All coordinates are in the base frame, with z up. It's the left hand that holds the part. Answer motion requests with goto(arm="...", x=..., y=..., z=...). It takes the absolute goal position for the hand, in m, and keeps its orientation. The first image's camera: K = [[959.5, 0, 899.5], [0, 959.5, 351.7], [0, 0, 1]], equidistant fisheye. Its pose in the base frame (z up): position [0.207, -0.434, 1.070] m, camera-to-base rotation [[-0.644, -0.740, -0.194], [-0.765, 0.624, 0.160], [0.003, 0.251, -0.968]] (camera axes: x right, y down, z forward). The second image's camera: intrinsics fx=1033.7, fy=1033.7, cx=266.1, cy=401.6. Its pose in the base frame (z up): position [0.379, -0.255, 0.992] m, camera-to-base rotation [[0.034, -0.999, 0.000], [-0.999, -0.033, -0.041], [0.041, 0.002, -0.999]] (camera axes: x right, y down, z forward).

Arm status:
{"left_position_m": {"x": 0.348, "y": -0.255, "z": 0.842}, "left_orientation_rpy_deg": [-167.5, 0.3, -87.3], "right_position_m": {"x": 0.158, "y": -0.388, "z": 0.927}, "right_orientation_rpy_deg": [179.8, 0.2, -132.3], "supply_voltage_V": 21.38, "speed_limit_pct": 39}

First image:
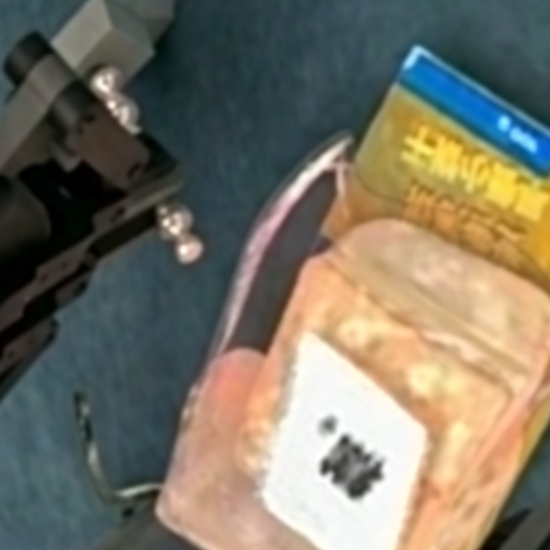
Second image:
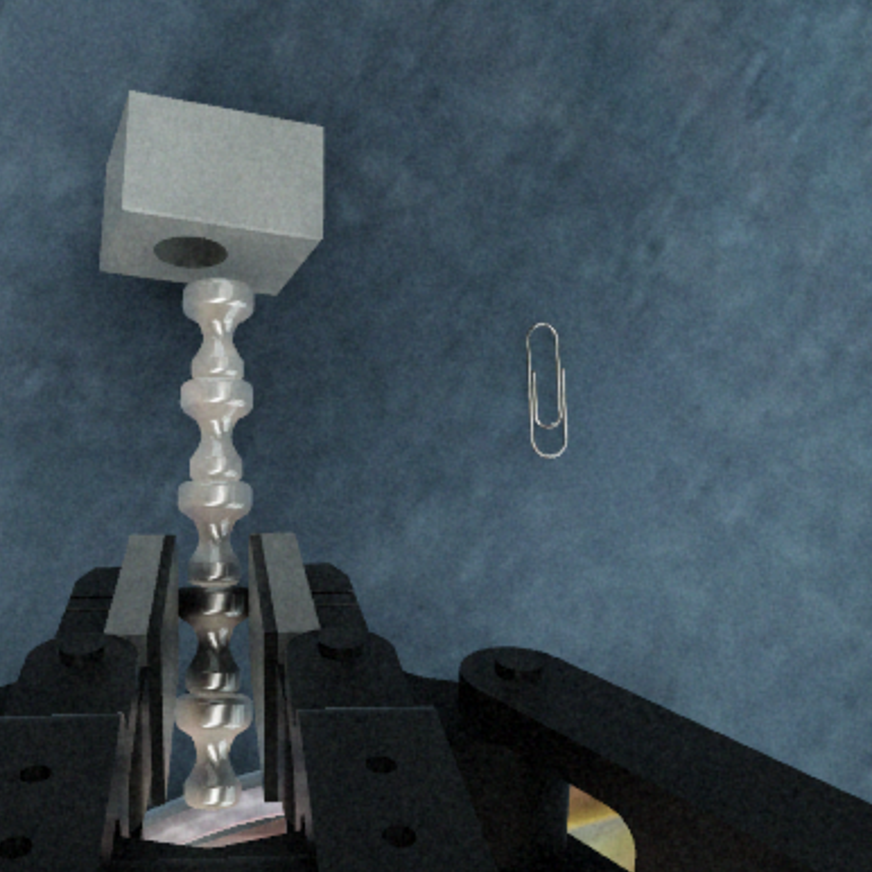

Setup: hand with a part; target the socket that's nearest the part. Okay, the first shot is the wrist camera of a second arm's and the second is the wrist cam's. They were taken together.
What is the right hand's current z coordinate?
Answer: 0.927 m

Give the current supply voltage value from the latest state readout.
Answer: 21.38 V

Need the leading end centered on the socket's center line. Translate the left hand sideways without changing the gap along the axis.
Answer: goto(arm="left", x=0.348, y=-0.250, z=0.841)
